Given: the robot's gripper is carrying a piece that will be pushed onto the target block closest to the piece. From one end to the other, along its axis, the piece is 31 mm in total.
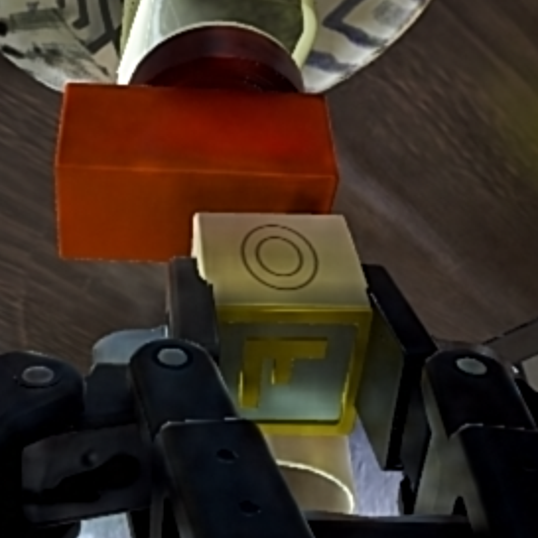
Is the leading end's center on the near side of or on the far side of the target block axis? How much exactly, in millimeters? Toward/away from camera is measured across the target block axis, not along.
1.5 mm to the near side
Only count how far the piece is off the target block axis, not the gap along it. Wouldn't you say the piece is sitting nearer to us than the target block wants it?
Yes
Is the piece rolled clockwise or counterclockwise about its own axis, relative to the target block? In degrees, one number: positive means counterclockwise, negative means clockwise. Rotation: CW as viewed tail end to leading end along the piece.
0.7
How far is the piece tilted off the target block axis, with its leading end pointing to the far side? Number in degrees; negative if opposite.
12.3
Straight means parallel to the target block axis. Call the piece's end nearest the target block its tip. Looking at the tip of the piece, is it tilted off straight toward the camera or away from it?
Away
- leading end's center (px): (262, 272)
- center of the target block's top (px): (193, 221)
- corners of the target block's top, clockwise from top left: (53, 166), (341, 178), (317, 271), (58, 260)
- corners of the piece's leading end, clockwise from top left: (194, 210), (345, 213), (324, 329), (186, 327)
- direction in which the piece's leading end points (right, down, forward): [-0.02, -0.59, 0.80]
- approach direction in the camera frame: [0.01, -0.75, 0.66]
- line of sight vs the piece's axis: 36.4 deg
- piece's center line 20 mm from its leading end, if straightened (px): (269, 352)
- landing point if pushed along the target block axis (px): (257, 213)
